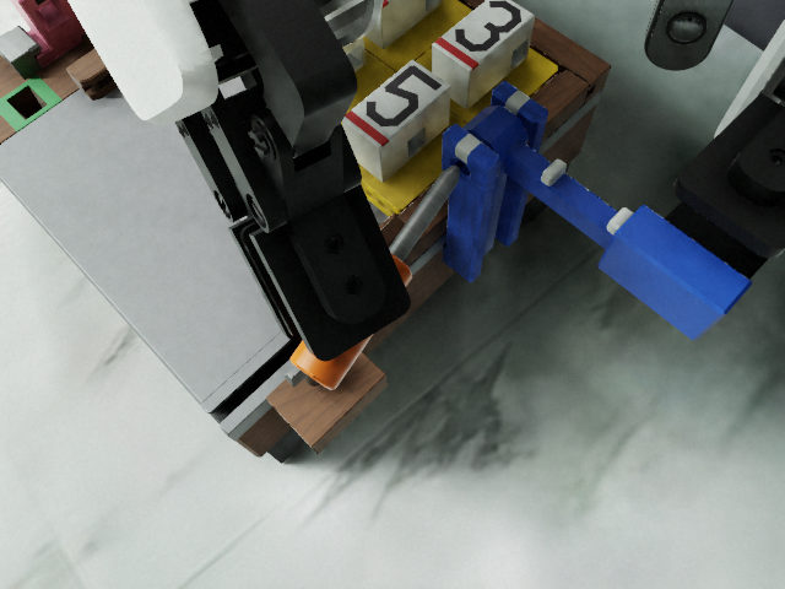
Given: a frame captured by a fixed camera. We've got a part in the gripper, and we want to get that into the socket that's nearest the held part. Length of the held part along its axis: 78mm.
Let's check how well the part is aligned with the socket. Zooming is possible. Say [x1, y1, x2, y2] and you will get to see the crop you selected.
[370, 120, 500, 250]
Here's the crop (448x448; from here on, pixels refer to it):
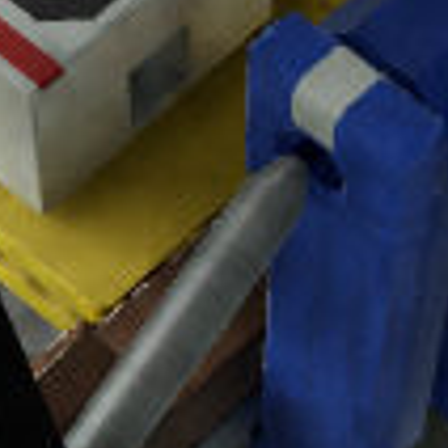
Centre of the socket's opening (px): (310, 167)
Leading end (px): (297, 163)
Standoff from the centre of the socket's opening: 2.1 mm
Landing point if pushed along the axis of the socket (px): (313, 149)

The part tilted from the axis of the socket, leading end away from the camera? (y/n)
No

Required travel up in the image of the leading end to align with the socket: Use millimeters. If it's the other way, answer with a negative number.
-1.0

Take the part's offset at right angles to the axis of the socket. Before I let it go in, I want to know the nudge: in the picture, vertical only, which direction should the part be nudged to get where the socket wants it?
Down
